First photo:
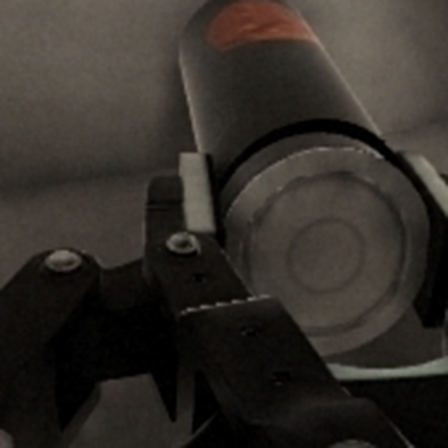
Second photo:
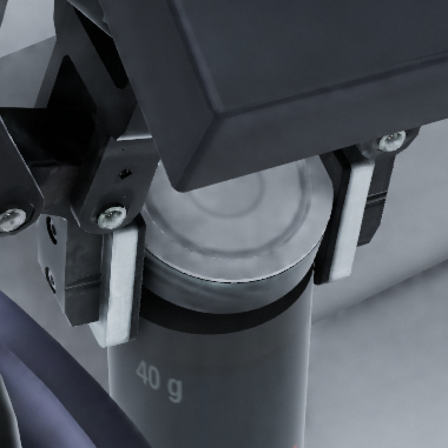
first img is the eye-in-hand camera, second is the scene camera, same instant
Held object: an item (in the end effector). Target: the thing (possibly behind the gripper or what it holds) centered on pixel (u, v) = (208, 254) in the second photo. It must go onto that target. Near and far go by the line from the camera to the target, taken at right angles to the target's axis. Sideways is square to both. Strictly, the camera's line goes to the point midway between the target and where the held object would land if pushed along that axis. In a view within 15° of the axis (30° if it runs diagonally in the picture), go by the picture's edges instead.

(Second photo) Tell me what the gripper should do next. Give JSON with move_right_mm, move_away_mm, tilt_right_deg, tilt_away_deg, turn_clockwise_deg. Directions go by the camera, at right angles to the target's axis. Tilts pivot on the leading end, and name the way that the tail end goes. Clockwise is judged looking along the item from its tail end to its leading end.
{"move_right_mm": -1.1, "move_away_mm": -1.3, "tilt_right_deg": -8, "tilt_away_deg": 14, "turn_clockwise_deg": 0}
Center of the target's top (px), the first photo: (310, 207)
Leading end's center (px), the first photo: (312, 234)
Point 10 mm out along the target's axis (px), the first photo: (321, 234)
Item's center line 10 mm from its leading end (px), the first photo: (323, 251)
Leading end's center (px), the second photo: (214, 218)
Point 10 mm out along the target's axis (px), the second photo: (208, 217)
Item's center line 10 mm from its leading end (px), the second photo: (222, 190)
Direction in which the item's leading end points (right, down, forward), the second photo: [-0.16, 0.46, 0.87]
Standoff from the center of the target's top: 8.6 mm
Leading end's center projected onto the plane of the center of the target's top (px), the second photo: (214, 249)
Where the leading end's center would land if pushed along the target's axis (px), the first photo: (303, 210)
